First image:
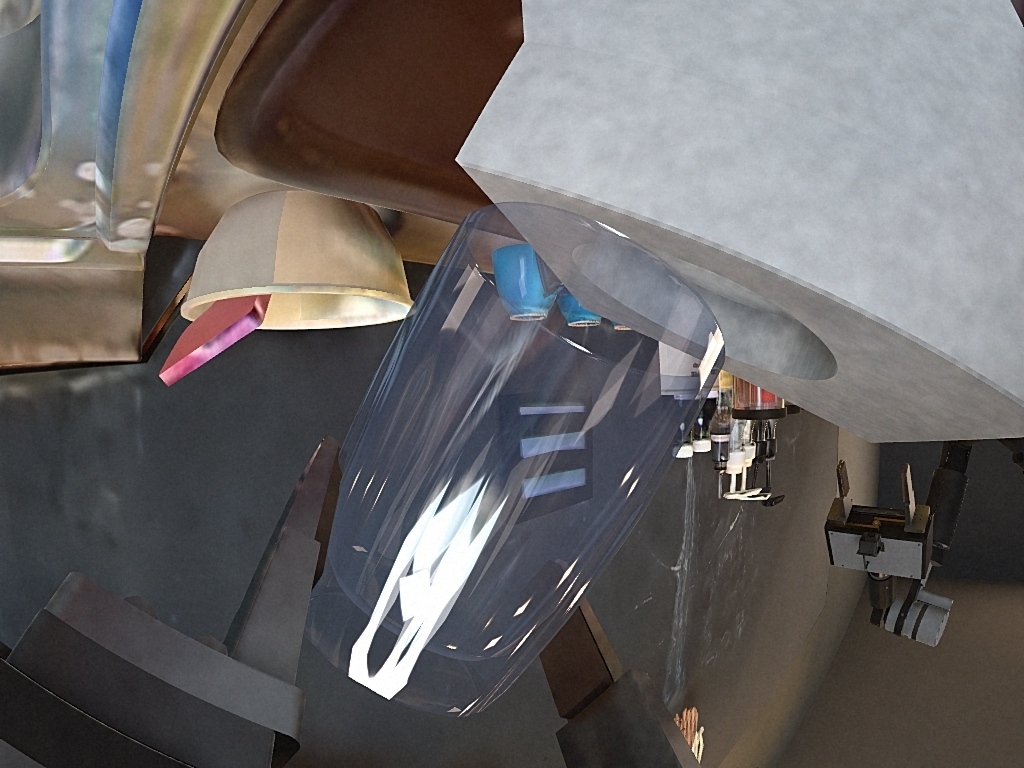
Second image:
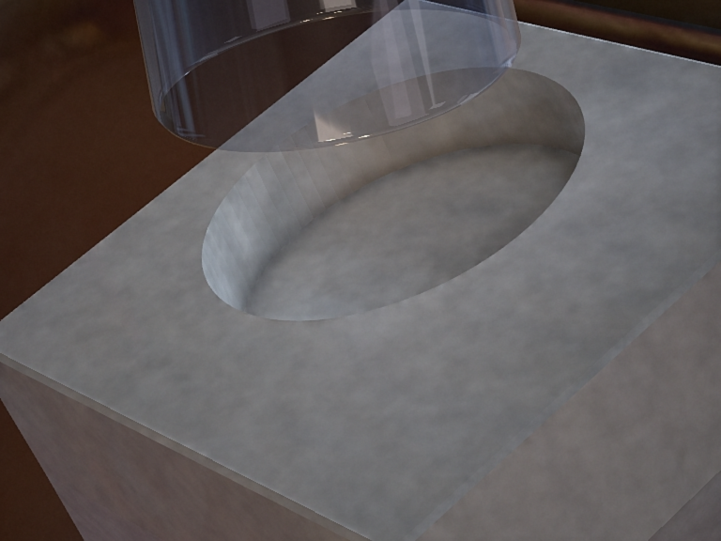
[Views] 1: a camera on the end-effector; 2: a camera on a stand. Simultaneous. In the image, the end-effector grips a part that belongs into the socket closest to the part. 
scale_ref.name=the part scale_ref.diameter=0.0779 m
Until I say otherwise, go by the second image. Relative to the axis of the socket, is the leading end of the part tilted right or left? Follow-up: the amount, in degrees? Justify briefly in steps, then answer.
Leading end at (337, 76)
10 mm back along its center line: (328, 32)
If it were straight, that would be at (319, 37)
The difference has a component of 10.6 px right
At about 4.84 px/mm, that's 10.6 / 4.84 = 2.2 mm
Its rear end leans asin(2.2 / 10) = 13° that way, so its leading end points left
So: left, 13°
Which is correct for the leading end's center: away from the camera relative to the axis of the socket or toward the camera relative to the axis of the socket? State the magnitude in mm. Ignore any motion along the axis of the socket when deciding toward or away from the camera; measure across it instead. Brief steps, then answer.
The second image: leading end at (337, 76), socket at (389, 187)
The first image: leading end at (588, 300), socket at (702, 317)
Let g be the gap along the axis, d the offset away from the second image's camera, and s the offset to the right in the second image
s ≈ -0.3 mm
In the second image it looks 25.5 mm out along the axis: 0.87 g + 0.5 d = 25.5
In the first image it looks -29.2 mm across the axis (right is positive): -0.91 d + 0.4 s = -29.2
Solving: g = 10.9 mm, d = 32.0 mm
So: away, 32.0 mm
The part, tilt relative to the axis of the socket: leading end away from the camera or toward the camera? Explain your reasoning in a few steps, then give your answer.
If it were straight, the part would be seen about 63° from end-on
It's seen about 70° from end-on
Its rear end leans 70 - 63 = 7° away from the camera, so its leading end points toward the camera
So: toward
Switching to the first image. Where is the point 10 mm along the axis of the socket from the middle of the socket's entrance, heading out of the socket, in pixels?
(688, 348)
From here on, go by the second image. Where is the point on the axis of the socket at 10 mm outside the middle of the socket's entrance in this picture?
(371, 147)
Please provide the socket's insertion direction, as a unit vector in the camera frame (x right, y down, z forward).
[0.37, 0.77, 0.52]
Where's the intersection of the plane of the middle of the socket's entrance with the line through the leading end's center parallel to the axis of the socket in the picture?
(357, 120)
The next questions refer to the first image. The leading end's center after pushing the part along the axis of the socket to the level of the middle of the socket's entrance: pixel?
(605, 263)
